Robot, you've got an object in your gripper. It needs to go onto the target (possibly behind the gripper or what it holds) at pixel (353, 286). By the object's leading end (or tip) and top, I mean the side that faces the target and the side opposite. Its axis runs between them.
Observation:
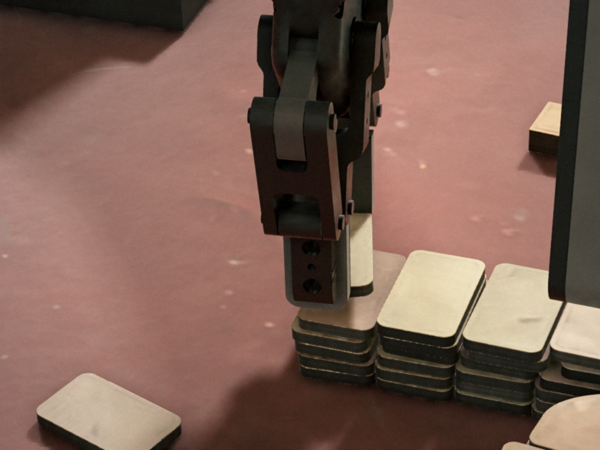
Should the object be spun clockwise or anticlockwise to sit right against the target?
clockwise
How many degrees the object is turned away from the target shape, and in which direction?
18.0° counterclockwise
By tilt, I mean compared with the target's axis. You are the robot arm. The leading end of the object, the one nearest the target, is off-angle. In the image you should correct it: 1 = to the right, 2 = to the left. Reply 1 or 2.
2
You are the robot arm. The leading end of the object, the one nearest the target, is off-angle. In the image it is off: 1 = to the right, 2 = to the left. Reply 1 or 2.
1
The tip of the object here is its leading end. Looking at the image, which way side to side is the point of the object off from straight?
Right
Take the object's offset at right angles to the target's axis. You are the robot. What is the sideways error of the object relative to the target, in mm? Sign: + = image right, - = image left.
-6.7 mm
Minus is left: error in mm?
-6.7 mm
